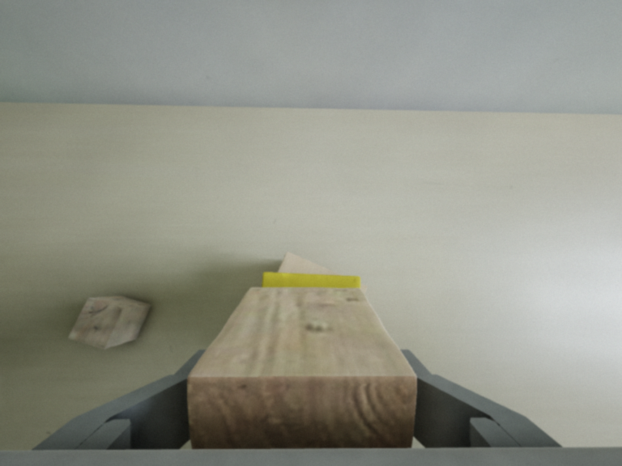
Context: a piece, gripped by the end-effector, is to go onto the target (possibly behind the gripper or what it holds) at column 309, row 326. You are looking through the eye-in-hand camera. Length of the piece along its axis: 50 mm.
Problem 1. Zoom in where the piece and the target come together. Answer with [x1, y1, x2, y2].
[150, 196, 420, 466]
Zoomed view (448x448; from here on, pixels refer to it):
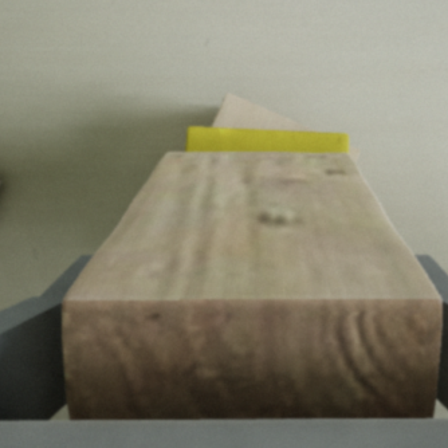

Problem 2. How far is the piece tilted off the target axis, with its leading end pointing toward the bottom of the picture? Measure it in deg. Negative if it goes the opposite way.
-21

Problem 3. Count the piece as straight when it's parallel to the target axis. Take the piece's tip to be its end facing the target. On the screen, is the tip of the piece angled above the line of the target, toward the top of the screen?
Yes

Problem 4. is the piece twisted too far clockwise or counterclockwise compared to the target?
counterclockwise

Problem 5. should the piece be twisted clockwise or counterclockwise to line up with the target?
clockwise

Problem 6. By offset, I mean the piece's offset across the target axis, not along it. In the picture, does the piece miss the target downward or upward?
It misses downward in the picture.

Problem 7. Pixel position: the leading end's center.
(257, 235)

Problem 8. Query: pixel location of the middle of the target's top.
(265, 216)

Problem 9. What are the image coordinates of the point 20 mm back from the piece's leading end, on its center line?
(256, 291)

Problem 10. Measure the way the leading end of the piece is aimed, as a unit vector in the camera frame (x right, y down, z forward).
[-0.02, -0.12, 0.99]

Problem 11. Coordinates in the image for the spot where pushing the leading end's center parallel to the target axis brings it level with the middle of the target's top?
(257, 219)

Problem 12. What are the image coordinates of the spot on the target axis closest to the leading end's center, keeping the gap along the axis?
(266, 231)

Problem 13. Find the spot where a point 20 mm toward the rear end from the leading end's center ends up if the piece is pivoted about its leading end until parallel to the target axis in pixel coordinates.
(257, 257)
